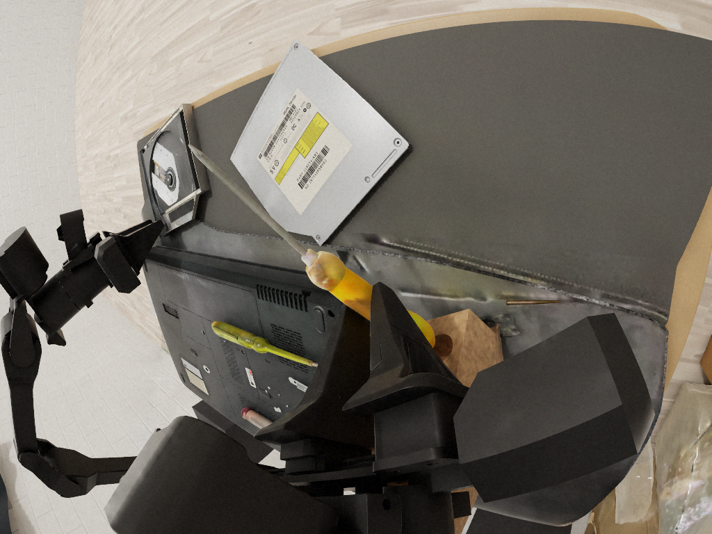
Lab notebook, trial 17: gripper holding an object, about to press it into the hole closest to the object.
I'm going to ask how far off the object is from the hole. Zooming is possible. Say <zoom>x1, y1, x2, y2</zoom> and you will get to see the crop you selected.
<zoom>290, 220, 480, 410</zoom>
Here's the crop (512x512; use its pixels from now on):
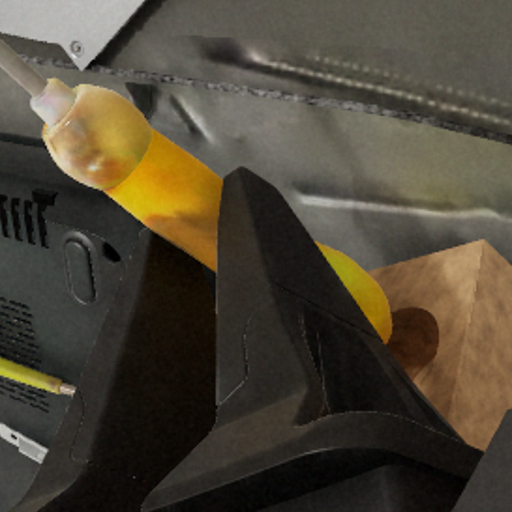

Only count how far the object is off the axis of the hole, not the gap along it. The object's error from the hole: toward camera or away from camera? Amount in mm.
Away from camera, 6.8 mm.

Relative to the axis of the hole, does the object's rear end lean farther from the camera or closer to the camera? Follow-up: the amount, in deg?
0.2° farther

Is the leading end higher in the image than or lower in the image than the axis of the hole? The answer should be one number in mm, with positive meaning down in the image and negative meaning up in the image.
0.0

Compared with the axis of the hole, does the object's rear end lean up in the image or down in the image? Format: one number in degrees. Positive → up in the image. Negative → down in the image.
0.8
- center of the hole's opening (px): (393, 354)
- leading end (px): (370, 338)
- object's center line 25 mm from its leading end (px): (291, 277)
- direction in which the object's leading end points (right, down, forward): [0.73, 0.59, 0.35]
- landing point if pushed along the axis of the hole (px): (376, 342)
